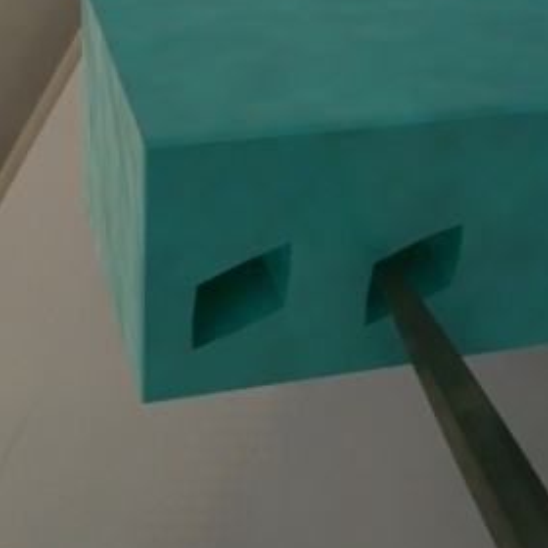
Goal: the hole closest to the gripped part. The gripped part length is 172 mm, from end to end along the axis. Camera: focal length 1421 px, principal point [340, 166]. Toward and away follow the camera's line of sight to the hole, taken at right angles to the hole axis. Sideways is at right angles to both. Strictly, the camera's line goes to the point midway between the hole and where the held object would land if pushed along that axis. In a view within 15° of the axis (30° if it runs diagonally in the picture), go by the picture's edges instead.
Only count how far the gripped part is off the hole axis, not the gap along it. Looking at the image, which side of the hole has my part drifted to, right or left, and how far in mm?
Left, 2.2 mm

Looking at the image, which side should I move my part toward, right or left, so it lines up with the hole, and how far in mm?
Right, 2.2 mm

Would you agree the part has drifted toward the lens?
Yes

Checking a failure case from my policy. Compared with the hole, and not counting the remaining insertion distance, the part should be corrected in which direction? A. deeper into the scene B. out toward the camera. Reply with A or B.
A

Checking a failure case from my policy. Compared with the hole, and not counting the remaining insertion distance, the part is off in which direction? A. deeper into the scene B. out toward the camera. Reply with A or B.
B

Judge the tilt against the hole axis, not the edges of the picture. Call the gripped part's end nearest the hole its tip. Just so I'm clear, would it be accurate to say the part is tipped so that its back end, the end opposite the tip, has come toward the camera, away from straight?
No

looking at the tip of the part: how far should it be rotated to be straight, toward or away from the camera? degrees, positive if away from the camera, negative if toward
+5°
